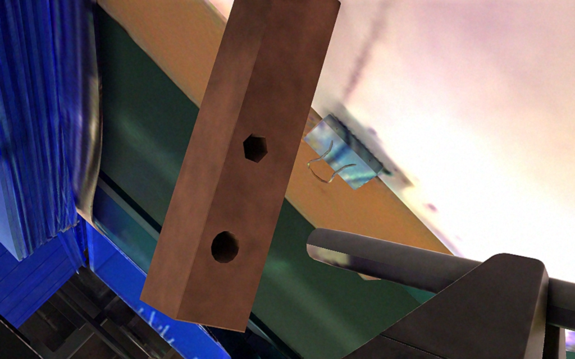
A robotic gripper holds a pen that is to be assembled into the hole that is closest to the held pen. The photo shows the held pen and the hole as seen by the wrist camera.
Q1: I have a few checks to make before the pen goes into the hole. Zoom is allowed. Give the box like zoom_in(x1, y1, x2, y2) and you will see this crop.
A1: zoom_in(130, 49, 440, 359)
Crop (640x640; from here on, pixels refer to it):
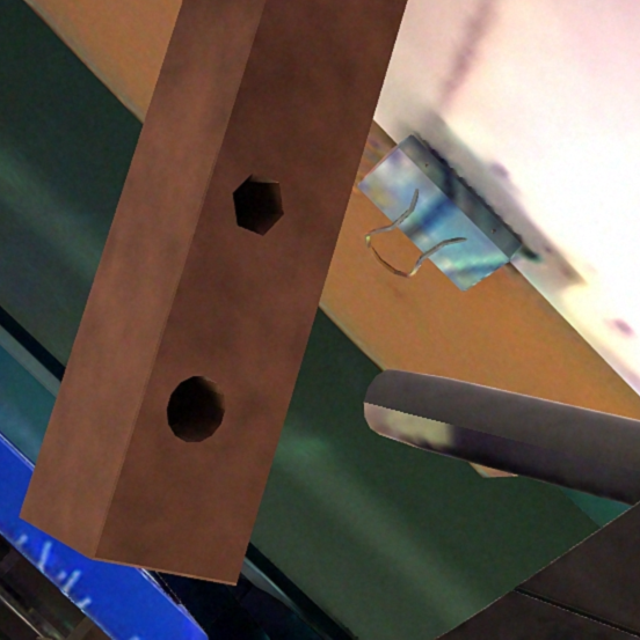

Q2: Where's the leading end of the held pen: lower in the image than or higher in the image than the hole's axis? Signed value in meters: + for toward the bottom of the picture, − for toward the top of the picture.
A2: -0.0091

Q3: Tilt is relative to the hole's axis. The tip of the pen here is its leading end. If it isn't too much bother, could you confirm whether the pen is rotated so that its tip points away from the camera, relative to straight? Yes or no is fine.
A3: No

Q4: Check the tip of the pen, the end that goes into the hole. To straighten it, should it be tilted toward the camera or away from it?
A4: Away from it

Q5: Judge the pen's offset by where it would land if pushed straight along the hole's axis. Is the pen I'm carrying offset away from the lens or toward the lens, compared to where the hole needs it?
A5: It's offset away from the lens.

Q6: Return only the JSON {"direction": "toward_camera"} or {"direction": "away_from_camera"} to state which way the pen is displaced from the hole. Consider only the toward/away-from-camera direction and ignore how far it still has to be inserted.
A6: {"direction": "away_from_camera"}
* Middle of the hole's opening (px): (196, 409)
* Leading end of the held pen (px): (382, 400)
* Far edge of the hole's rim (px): (223, 416)
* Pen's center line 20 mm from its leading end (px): (486, 426)
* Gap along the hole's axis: 0.0435 m
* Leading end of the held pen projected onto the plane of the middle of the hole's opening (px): (222, 360)
